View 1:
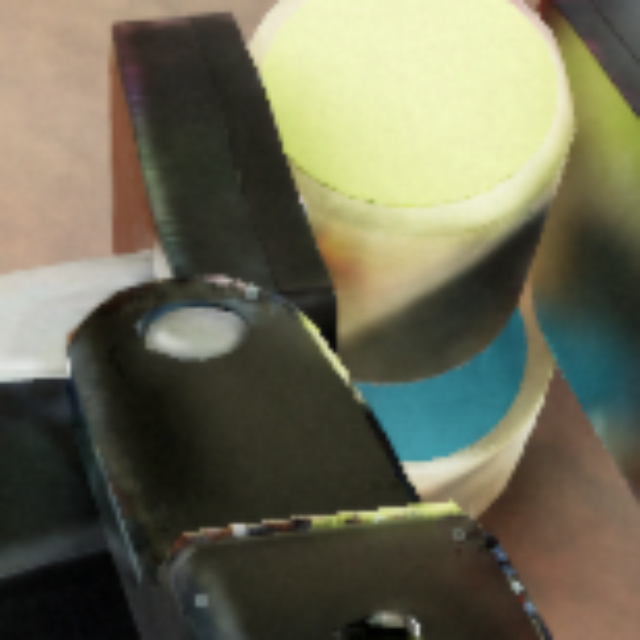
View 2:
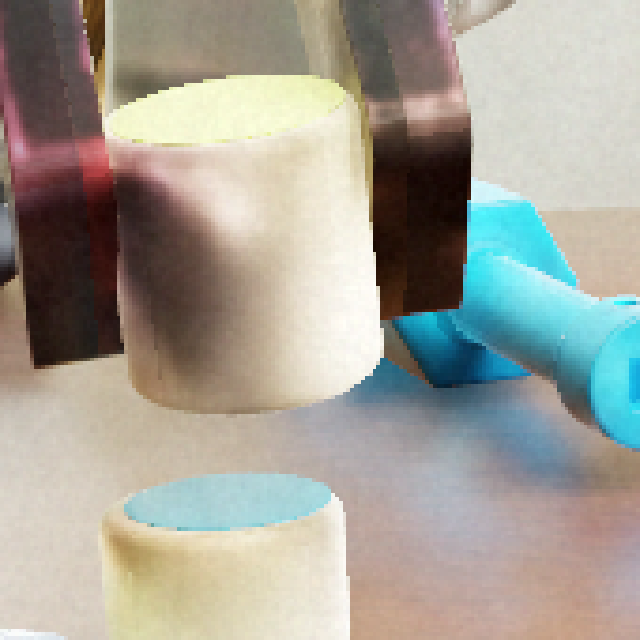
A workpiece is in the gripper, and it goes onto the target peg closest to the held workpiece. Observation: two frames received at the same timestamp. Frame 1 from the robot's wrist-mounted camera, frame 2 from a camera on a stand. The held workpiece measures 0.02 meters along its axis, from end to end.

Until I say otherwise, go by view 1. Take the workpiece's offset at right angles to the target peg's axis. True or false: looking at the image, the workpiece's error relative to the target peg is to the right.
False
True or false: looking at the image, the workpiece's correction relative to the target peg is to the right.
True
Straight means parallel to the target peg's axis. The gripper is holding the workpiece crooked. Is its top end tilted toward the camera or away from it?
away
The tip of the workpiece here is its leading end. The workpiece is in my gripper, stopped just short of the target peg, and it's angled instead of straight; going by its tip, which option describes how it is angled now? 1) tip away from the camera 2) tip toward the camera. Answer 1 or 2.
2
